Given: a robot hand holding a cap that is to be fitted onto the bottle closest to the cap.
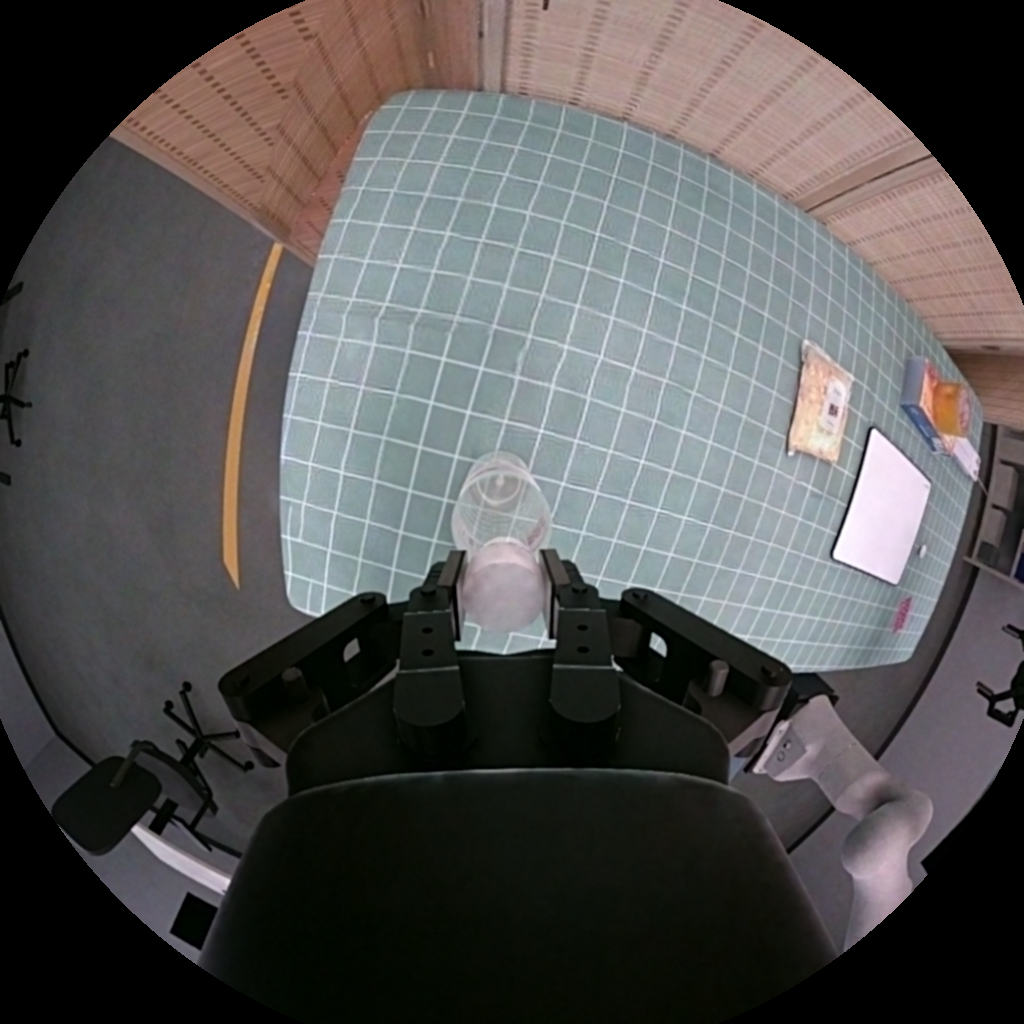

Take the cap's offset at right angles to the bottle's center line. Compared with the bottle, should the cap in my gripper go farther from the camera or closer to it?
It should go farther from the camera.
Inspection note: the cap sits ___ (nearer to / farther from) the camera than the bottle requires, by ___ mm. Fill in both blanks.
Nearer to, 5.0 mm
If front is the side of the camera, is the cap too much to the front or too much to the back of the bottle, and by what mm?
Too much to the front, 5.0 mm.
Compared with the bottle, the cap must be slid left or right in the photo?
Right
